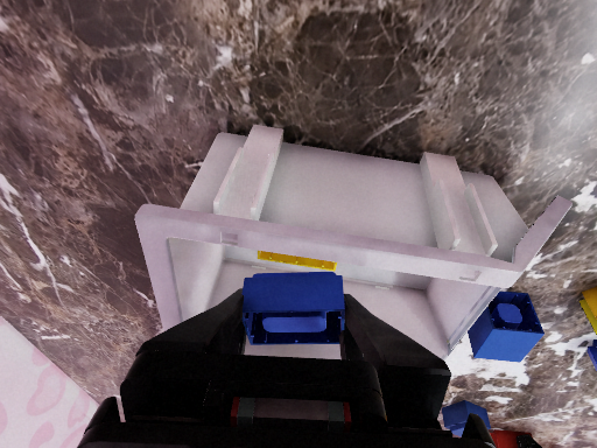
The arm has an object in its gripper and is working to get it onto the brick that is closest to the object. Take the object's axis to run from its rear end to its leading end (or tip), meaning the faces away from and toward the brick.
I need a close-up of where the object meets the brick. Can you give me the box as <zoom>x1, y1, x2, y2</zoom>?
<zoom>220, 200, 400, 380</zoom>
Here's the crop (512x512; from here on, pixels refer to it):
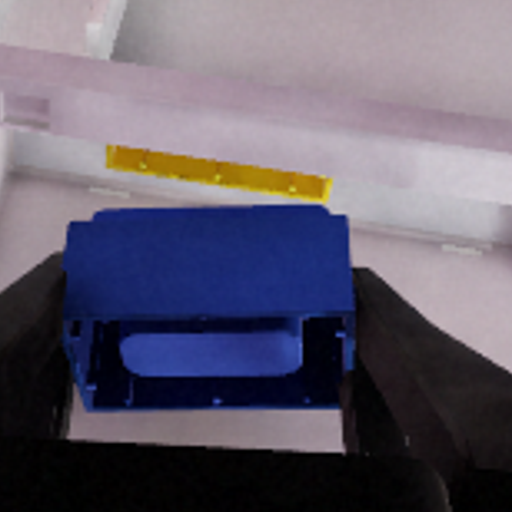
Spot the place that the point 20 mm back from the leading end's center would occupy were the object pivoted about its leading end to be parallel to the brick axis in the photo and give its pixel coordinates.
(201, 343)
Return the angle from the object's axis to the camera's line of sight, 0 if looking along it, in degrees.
54°
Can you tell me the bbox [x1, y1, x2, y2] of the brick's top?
[103, 60, 357, 205]
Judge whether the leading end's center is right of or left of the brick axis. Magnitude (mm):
Right, 1.6 mm
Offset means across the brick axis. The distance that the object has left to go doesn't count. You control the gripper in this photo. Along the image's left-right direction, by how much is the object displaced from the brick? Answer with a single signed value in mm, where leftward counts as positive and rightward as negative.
-1.6 mm
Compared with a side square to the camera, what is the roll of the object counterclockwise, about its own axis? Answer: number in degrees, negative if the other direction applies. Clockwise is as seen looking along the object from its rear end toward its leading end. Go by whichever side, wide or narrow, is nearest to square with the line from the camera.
6
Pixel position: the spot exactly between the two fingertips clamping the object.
(210, 294)
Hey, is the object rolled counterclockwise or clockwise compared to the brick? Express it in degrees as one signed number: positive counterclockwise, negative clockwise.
10
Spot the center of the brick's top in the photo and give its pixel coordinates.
(223, 136)
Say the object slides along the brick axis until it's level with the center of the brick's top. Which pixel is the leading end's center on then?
(231, 142)
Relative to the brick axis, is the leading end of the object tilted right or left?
Left
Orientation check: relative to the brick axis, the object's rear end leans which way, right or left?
Right
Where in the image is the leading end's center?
(215, 249)
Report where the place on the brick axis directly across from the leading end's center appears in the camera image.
(207, 243)
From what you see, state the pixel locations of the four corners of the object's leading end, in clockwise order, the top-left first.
(88, 207), (331, 201), (331, 288), (111, 292)
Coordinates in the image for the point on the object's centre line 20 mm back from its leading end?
(211, 345)
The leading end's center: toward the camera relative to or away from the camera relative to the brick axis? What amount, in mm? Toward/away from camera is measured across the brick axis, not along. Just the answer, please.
Away, 1.4 mm
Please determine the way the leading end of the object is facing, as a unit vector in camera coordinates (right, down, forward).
[0.03, -0.70, 0.71]
